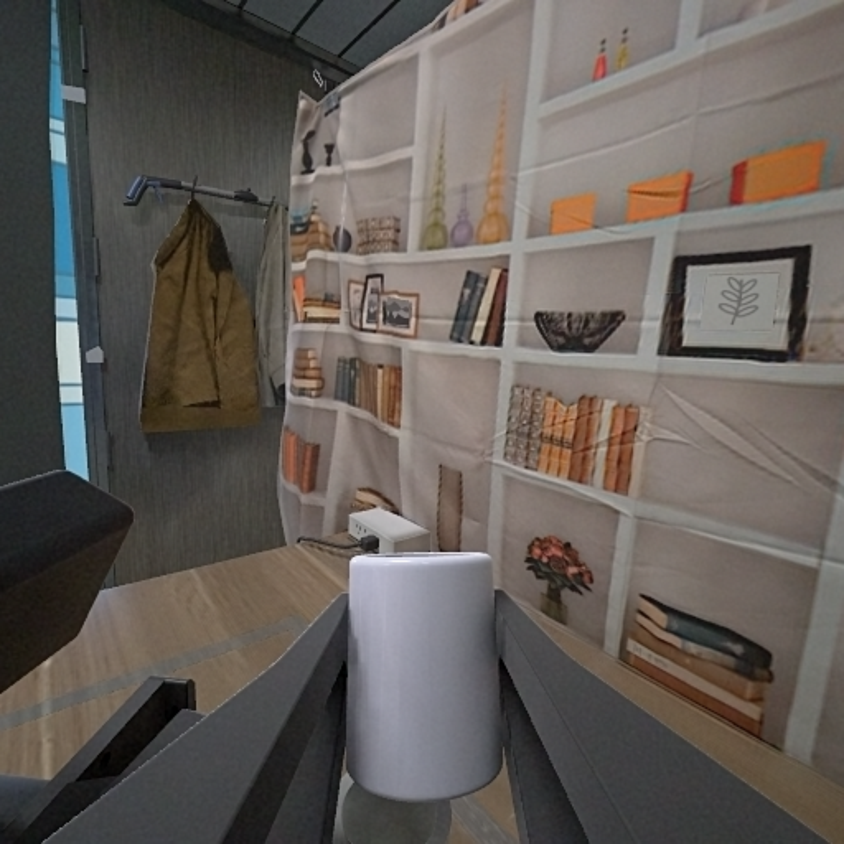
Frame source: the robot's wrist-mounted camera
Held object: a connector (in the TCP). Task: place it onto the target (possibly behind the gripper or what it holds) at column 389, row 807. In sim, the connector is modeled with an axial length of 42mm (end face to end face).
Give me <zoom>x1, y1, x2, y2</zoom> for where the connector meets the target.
<zoom>90, 354, 580, 844</zoom>
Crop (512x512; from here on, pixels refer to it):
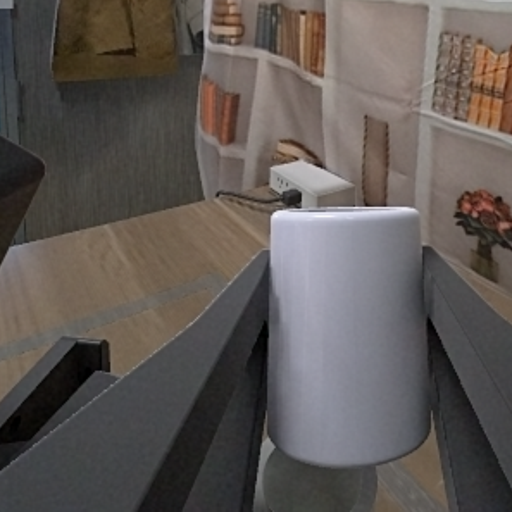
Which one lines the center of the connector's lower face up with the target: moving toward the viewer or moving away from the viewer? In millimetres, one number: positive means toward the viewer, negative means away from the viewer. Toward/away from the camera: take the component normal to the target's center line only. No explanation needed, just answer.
+3
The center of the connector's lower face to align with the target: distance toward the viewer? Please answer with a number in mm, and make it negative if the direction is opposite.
+3
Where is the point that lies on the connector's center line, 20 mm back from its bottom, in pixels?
x=347, y=317
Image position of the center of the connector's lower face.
x=349, y=425
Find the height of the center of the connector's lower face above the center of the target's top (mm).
9
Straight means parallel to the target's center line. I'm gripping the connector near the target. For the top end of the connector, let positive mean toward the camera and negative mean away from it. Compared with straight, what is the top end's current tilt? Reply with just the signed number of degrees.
-23
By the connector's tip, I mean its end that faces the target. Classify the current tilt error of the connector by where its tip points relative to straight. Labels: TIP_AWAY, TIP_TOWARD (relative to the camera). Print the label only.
TIP_TOWARD
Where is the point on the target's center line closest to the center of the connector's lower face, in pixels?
x=314, y=437
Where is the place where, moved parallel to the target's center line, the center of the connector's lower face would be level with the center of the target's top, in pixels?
x=347, y=461
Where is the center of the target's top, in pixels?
x=312, y=474
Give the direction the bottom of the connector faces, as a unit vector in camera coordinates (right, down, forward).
[0.02, 0.97, -0.25]
